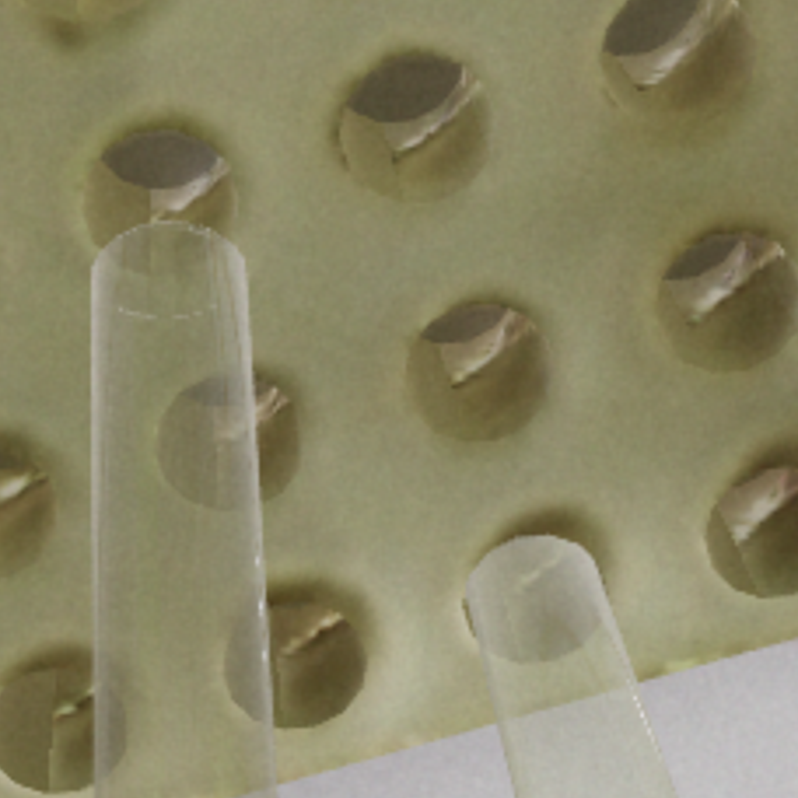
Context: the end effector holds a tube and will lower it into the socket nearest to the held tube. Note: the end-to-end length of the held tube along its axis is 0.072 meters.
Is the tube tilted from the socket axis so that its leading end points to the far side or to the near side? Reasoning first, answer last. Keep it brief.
Leading end at (168, 270)
30 mm back along its center line: (180, 615)
If it were straight, that would be at (172, 444)
The difference has a component of 195.0 px to the far side
At about 14.1 px/mm, that's 195.0 / 14.1 = 13.8 mm
Its back end leans asin(13.8 / 30) = 27° that way, so its leading end points to the near side
Final answer: Near side
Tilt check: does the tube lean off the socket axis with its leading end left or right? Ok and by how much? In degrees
1° left
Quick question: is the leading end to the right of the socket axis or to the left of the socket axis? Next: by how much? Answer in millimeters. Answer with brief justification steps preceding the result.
Leading end at (168, 270), socket at (160, 203)
Gap along the axis ≈ 14.6 mm
Pushed straight in, it lands at (167, 203)
Its miss has a component of 6.7 px right
Scale that way ≈ 12.77 px/mm
Offset = 6.7 / 12.77 = 0.5 mm
Final answer: 0.5 mm right
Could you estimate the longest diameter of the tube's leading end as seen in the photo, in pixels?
154
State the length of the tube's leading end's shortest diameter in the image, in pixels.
102
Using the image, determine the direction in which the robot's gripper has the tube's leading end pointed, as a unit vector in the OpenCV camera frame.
[-0.06, -0.75, 0.66]
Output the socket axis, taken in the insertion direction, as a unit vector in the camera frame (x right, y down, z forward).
[-0.06, -0.36, 0.93]
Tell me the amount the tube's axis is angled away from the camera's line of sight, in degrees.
49
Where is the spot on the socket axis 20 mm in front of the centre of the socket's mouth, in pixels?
(161, 297)
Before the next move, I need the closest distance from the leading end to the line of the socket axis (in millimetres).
0.5
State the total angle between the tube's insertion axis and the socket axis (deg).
27
